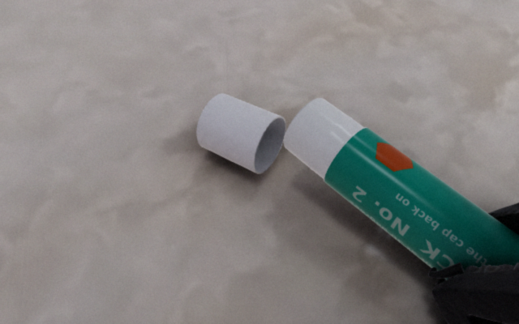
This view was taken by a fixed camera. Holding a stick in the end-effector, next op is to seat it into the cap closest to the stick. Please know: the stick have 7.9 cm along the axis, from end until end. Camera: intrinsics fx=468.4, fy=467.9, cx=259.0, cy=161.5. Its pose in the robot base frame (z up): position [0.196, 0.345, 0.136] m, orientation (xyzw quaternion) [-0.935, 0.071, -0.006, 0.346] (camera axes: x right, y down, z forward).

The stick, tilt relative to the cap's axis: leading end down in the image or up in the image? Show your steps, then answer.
Leading end at (304, 123)
50 mm back along its center line: (454, 237)
If it were straight, that would be at (480, 195)
The difference has a component of 48.7 px down in the image
At about 4.03 px/mm, that's 48.7 / 4.03 = 12.1 mm
Its tail end leans asin(12.1 / 50) = 14° that way, so its leading end points up in the image
Final answer: Up
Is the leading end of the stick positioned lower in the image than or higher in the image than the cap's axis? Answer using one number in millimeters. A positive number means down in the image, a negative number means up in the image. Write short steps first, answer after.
Leading end at (304, 123), cap at (270, 145)
Gap along the axis ≈ 9.6 mm
Pushed straight in, it lands at (275, 111)
Its miss has a component of 33.1 px up in the image
Scale that way ≈ 3.3 px/mm
Offset = 33.1 / 3.3 = 10.0 mm
Final answer: -10.0
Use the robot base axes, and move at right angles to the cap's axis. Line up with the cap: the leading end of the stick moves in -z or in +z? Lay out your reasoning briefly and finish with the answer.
Move down in the image ≈ 10.0 mm, along [-0.50, -0.59, -0.64]
Move away from the camera ≈ 6.7 mm, along [0.41, 0.49, -0.77]
z: 10.0 × -0.64 + 6.7 × -0.77 = -11.6 mm
Final answer: -z
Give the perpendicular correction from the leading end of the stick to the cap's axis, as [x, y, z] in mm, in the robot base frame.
[-2.2, -2.6, -11.6]
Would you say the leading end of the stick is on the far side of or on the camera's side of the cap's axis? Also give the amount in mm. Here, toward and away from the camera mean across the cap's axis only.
Camera's side, 6.7 mm
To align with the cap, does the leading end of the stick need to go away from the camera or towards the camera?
Away
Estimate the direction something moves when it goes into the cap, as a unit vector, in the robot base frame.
[-0.76, 0.65, 0.00]
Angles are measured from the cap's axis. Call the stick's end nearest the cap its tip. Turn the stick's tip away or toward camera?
toward
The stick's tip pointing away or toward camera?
away
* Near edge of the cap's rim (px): (259, 141)
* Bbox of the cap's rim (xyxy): [254, 117, 285, 172]
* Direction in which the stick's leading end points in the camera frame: [-0.71, -0.60, 0.38]
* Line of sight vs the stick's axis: 69°
